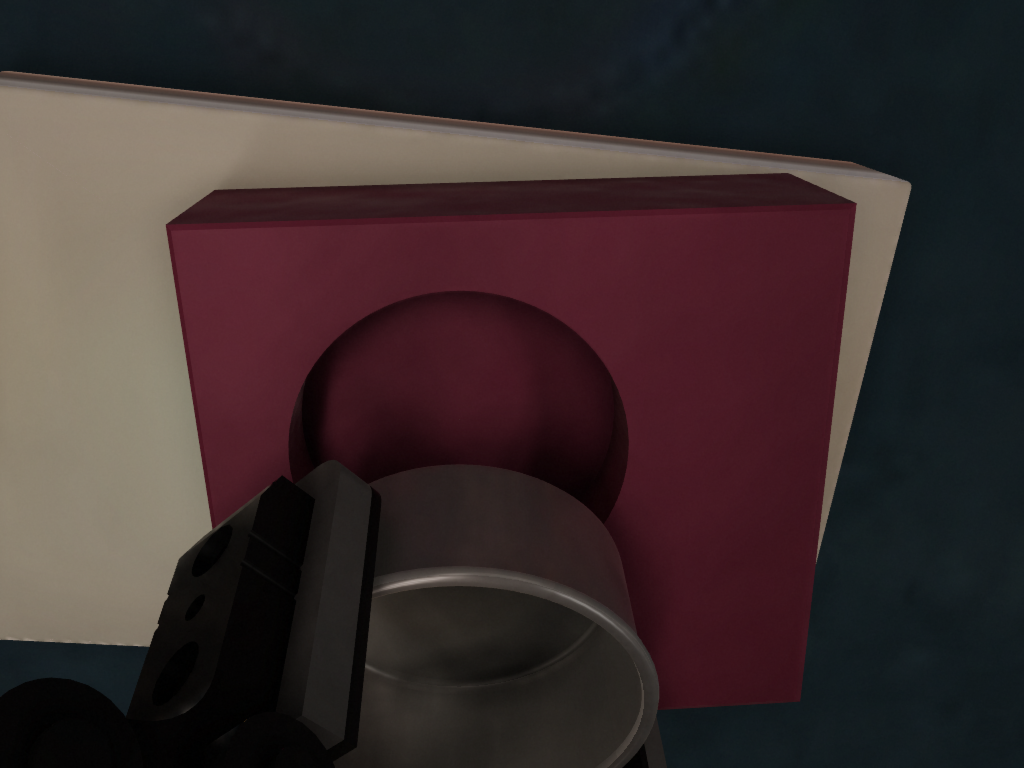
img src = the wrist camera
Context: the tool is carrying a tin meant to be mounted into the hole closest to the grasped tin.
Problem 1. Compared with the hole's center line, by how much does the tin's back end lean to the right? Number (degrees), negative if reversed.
-2

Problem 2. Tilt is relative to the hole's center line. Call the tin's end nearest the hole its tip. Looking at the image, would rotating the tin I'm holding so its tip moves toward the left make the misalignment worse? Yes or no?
No

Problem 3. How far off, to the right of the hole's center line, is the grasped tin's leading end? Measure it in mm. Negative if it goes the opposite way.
-0.5

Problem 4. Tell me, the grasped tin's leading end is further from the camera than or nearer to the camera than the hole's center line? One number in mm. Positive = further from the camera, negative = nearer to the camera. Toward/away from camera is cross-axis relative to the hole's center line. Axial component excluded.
16.7

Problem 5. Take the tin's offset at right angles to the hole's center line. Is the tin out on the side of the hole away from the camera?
Yes

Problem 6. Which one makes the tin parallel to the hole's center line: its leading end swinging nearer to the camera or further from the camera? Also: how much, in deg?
Further, 15°

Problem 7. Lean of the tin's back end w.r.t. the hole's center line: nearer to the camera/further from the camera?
Further
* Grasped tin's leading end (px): (460, 583)
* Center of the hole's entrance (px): (460, 455)
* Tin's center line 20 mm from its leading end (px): (458, 703)
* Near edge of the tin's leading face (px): (455, 459)
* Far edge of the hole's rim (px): (463, 599)
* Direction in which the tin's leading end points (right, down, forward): [-0.03, -0.58, 0.81]
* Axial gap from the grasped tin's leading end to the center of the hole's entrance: 8.0 mm
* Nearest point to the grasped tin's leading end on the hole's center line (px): (461, 480)
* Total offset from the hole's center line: 16.7 mm
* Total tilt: 15°
